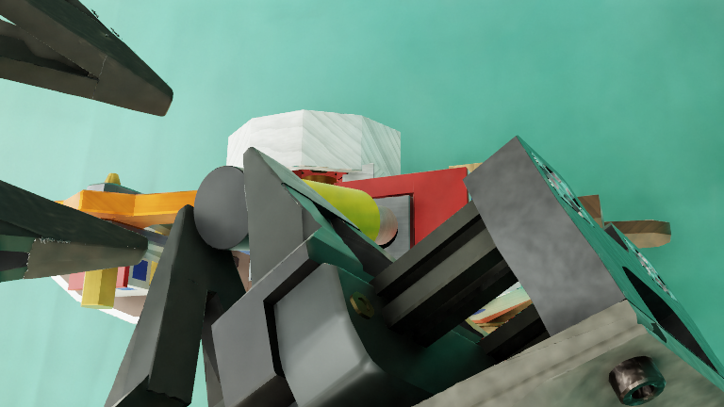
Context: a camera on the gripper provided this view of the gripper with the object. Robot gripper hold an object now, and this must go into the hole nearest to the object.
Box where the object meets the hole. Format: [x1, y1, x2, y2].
[340, 180, 450, 290]
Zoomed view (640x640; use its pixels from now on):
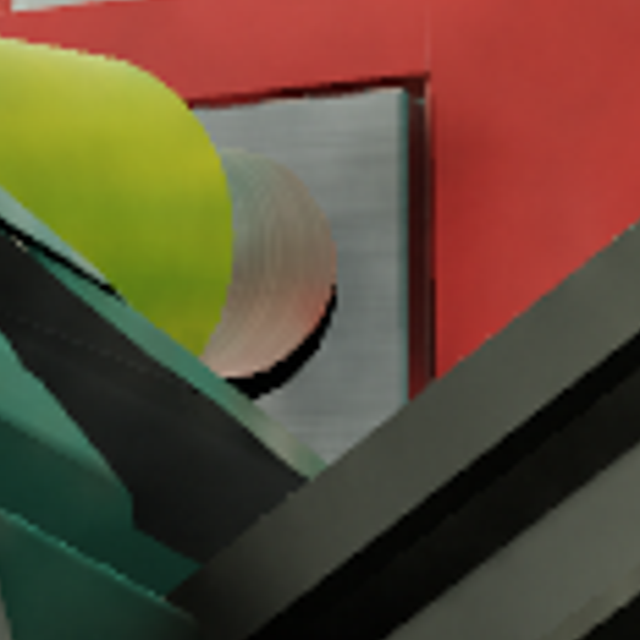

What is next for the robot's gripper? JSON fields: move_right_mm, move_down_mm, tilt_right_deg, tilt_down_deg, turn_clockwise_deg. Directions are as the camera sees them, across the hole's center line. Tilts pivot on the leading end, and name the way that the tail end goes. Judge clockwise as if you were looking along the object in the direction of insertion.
{"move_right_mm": -5.5, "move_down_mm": -1.1, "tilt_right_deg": 10, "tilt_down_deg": -10, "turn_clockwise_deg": 0}

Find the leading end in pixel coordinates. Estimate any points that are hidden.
[254, 266]

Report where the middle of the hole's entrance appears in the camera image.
[228, 294]

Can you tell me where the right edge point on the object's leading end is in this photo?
[344, 254]

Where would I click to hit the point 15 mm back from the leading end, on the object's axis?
[126, 251]

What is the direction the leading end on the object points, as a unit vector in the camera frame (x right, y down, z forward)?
[0.53, 0.08, 0.85]

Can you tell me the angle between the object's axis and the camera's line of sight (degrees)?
30.2

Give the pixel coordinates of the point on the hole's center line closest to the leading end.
[171, 257]

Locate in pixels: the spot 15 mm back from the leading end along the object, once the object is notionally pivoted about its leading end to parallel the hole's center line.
[162, 203]

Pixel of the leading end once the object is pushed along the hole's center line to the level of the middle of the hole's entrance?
[308, 302]
